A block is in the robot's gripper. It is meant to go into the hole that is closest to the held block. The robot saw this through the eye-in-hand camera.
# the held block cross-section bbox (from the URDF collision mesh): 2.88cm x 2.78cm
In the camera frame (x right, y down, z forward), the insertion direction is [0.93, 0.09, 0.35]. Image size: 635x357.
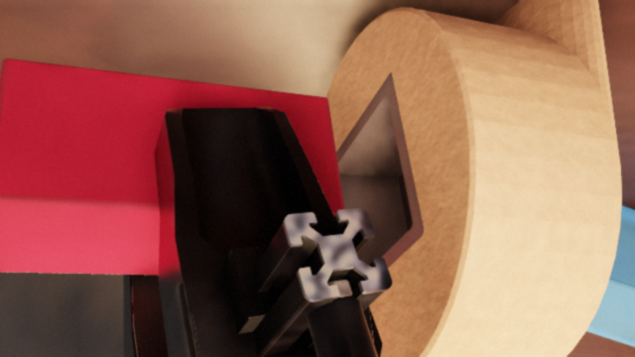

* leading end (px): (313, 191)
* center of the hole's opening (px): (366, 195)
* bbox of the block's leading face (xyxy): [285, 96, 350, 279]
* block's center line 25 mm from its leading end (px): (195, 182)
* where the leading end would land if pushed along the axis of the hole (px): (352, 194)
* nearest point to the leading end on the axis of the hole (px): (326, 191)
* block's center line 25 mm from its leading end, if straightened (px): (194, 180)

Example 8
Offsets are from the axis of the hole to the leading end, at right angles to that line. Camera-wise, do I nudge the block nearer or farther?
nearer

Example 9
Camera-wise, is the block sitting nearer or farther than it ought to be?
farther

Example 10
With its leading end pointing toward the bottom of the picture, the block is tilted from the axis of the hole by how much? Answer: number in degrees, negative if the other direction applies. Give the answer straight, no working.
-1

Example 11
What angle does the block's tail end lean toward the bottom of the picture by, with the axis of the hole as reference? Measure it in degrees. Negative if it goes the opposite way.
+1

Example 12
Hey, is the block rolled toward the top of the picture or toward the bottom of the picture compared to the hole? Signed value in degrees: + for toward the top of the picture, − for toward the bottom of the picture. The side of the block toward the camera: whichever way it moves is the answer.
0

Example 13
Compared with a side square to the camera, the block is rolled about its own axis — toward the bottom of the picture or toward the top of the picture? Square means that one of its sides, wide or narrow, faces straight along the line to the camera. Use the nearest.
up

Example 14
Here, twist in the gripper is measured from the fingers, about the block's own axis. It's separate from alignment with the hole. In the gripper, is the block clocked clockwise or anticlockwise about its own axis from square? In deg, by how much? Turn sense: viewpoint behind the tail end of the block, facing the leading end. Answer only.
1° clockwise

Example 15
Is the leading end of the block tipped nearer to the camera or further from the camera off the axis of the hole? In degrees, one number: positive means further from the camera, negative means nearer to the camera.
+1

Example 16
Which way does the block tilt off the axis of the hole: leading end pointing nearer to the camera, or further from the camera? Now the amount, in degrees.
1° further
